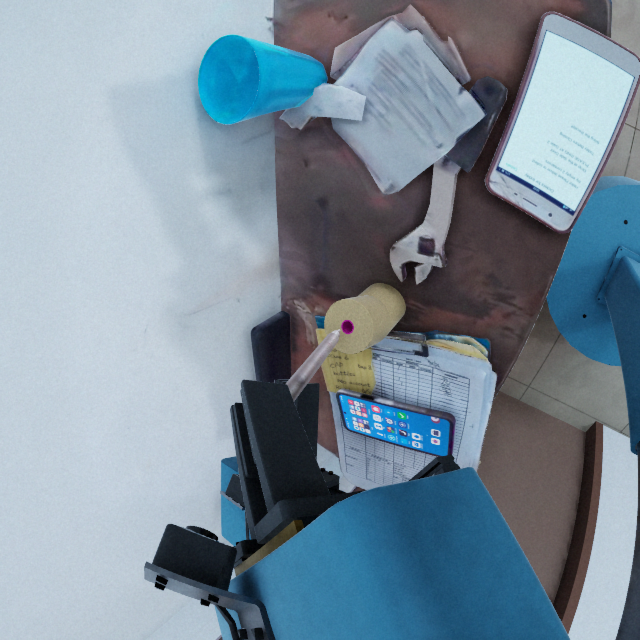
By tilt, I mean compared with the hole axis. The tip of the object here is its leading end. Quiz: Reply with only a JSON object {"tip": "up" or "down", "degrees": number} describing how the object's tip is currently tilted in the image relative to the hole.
{"tip": "up", "degrees": 13}

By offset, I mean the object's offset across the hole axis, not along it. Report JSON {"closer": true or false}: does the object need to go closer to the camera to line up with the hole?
{"closer": false}

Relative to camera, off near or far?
Near

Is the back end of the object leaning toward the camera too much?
Yes

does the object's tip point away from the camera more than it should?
yes

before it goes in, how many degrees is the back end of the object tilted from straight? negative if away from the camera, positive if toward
+11°
